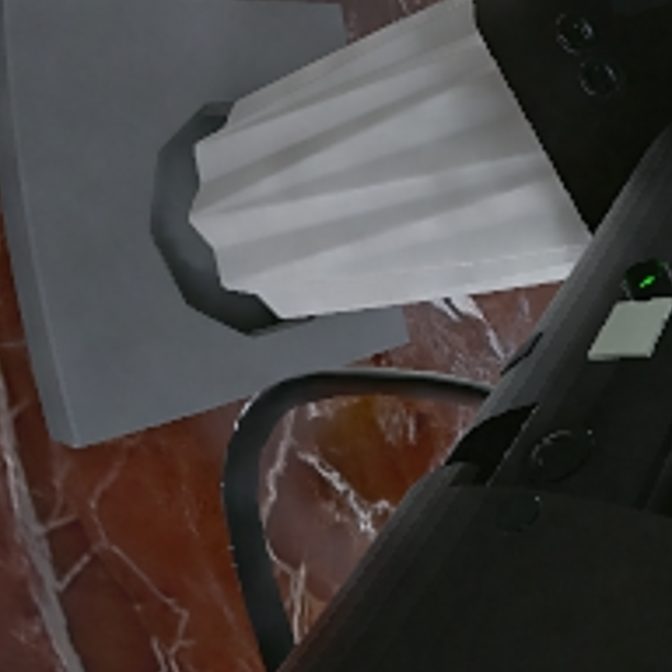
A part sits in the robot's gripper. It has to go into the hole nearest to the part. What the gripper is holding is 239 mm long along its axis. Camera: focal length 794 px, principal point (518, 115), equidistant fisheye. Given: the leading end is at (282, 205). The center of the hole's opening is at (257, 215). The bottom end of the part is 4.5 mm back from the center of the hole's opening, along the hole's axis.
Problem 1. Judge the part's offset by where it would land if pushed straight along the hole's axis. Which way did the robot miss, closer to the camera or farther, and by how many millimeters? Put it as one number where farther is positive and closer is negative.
+8.6 mm

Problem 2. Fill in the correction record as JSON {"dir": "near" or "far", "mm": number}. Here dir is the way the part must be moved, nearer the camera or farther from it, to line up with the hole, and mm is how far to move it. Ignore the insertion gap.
{"dir": "near", "mm": 8.6}

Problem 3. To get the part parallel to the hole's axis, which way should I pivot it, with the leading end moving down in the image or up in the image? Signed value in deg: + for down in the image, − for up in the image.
-1

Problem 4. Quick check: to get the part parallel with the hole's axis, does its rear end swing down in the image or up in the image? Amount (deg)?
Down, 1°

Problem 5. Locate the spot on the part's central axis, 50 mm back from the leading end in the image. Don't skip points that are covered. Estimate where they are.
(369, 178)

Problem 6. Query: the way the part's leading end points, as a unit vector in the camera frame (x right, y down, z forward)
[-0.77, 0.25, 0.59]

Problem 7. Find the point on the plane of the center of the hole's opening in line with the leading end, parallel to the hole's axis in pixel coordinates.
(275, 207)
